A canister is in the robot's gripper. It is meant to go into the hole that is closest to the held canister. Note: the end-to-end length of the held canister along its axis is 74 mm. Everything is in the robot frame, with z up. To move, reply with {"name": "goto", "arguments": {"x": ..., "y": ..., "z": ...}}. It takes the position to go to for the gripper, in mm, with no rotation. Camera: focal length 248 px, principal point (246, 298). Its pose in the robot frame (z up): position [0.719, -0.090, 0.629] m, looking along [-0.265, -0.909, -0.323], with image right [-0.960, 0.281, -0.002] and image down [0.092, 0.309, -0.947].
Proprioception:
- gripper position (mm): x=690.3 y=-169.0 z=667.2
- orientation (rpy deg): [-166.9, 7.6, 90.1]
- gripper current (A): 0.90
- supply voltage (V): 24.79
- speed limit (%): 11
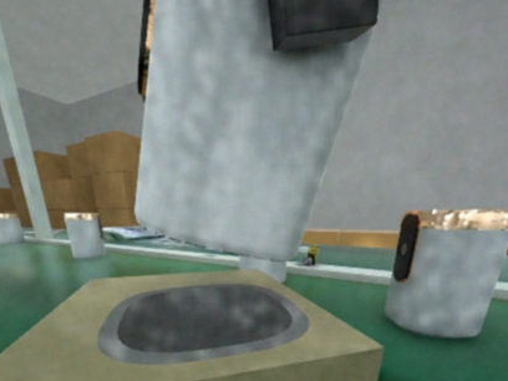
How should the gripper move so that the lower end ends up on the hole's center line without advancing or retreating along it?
{"name": "goto", "arguments": {"x": 695.9, "y": -160.0, "z": 667.2}}
